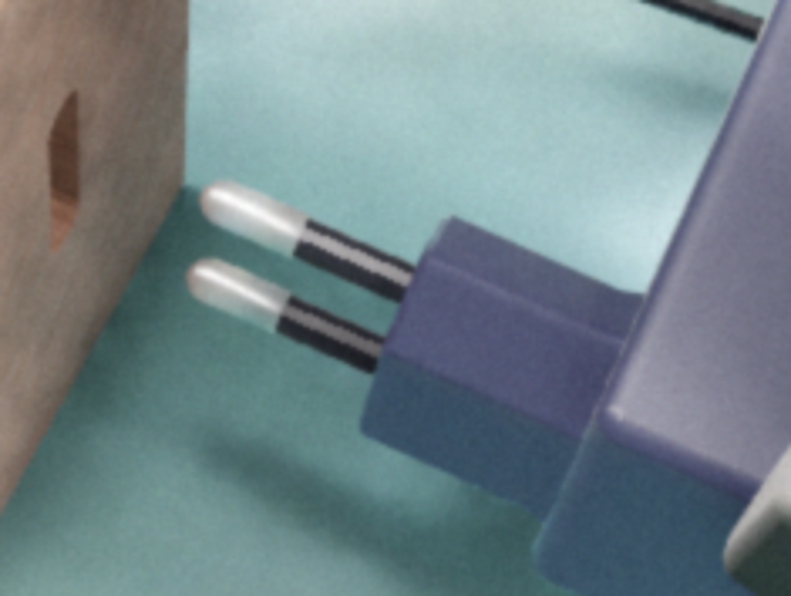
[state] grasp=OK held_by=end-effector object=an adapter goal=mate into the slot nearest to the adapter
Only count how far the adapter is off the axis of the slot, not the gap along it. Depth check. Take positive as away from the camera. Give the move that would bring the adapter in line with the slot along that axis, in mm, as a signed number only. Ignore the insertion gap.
-4.6
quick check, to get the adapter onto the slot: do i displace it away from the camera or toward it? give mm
toward the camera, 4.6 mm
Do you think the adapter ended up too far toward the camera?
No
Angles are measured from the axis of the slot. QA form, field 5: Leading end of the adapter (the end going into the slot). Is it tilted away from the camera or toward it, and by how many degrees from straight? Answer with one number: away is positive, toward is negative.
-5°
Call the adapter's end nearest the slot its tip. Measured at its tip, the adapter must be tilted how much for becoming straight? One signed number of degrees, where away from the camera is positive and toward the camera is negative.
+5°
